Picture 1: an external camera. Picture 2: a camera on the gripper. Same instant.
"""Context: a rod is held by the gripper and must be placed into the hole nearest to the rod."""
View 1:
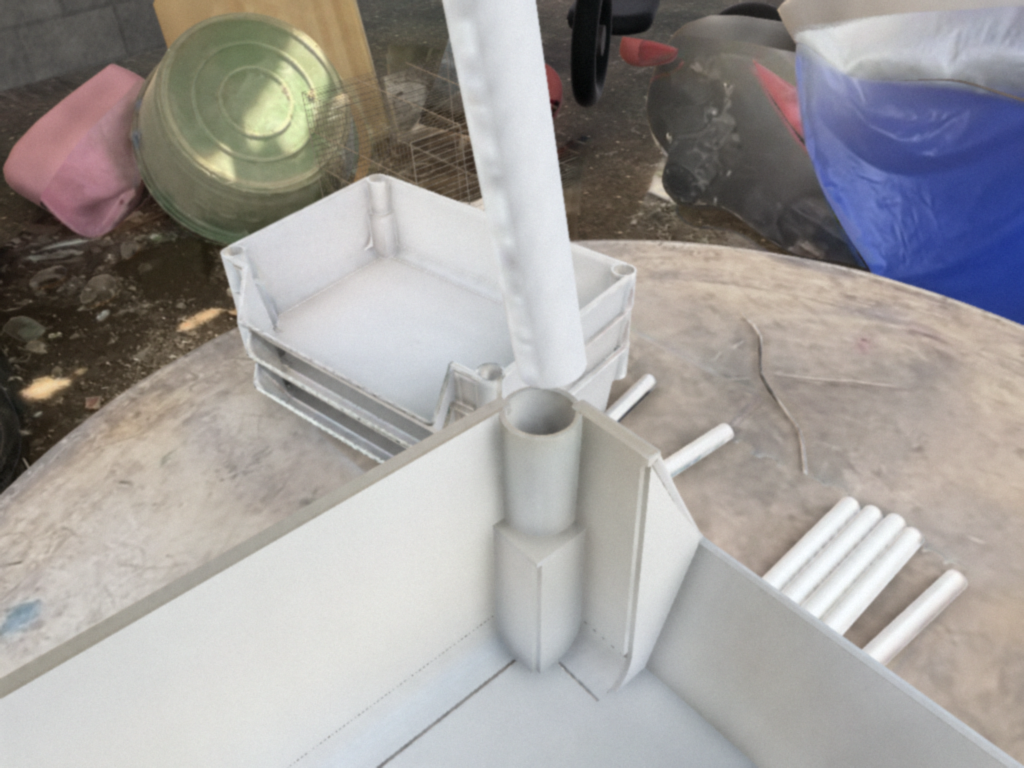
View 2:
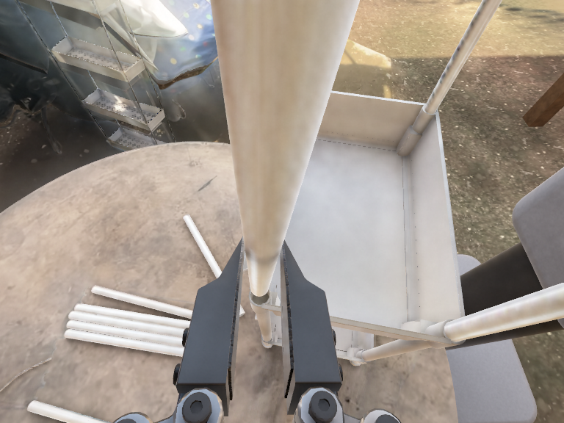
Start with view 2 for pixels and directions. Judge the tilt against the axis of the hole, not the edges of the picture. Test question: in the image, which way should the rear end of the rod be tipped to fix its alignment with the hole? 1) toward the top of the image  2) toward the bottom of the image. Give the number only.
1
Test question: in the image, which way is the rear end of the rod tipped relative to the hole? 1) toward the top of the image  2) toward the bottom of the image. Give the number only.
2
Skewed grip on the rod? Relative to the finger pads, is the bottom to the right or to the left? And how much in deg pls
0°
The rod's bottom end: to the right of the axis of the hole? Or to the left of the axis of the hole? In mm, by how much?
0 mm
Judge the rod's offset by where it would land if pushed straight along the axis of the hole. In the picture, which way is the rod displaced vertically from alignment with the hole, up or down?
Up
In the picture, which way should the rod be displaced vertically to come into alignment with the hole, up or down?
Down
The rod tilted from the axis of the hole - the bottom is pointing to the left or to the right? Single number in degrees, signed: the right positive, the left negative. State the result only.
-3
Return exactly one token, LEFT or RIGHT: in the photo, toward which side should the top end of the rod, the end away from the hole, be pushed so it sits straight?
LEFT
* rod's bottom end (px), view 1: (552, 368)
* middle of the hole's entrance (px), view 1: (540, 411)
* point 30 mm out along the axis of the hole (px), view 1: (541, 293)
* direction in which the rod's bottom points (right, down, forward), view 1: [0.17, 0.80, 0.58]
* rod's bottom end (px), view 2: (259, 286)
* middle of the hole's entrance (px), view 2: (260, 295)
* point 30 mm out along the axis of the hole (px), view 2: (258, 284)
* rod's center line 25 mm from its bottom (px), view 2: (259, 282)
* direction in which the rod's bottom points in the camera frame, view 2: [-0.08, 0.37, 0.93]
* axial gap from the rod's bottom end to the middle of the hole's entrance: 13 mm
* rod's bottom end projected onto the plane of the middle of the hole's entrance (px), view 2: (260, 291)
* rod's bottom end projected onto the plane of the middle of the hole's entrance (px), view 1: (551, 416)
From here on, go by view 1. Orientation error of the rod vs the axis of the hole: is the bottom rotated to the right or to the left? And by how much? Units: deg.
9° right
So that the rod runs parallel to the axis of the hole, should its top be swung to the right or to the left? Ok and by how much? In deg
9° right
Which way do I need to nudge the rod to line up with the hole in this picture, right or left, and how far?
Left, 2 mm
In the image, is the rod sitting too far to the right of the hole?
Yes
